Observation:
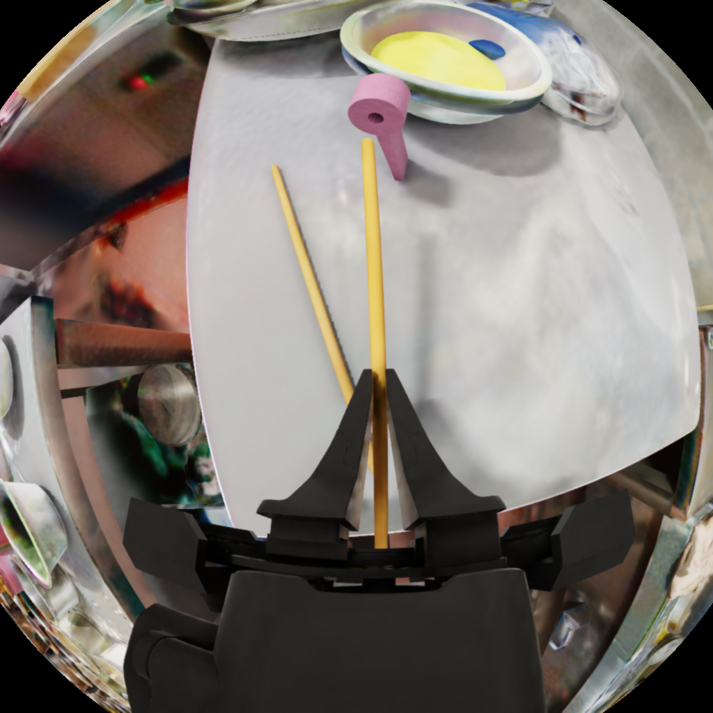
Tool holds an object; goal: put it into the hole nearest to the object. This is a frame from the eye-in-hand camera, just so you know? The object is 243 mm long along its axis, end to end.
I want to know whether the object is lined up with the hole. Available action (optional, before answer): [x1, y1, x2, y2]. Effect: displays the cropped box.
[310, 100, 420, 210]
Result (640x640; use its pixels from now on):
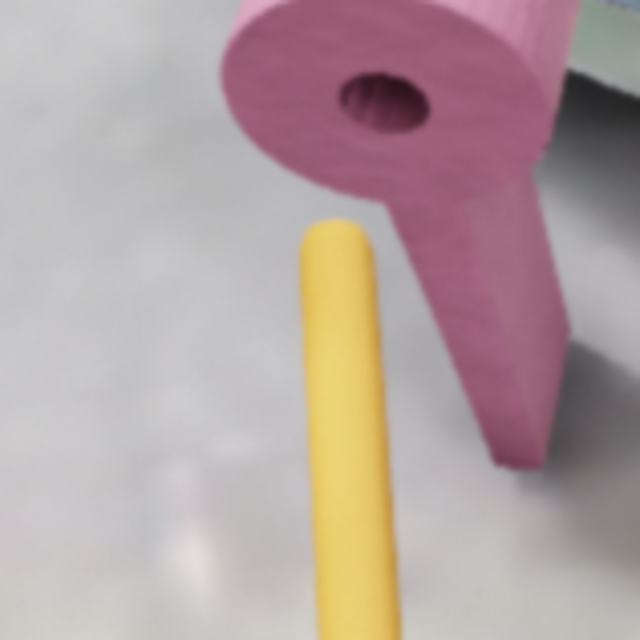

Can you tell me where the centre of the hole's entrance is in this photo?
(384, 103)

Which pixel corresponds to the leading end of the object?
(334, 234)

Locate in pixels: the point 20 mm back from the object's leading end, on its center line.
(347, 423)

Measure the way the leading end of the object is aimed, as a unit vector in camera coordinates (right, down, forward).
[-0.04, -0.99, -0.16]

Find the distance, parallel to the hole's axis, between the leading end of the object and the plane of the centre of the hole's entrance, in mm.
23.9 mm

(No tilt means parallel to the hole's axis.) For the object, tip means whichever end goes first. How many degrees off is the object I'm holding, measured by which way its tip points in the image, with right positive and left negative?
-16°

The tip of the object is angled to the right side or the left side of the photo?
It is angled to the left side.

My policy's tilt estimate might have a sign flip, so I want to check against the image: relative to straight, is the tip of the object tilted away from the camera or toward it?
The tip is tilted toward the camera.

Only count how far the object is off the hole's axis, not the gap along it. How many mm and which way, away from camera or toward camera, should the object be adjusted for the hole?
5.8 mm away from the camera.
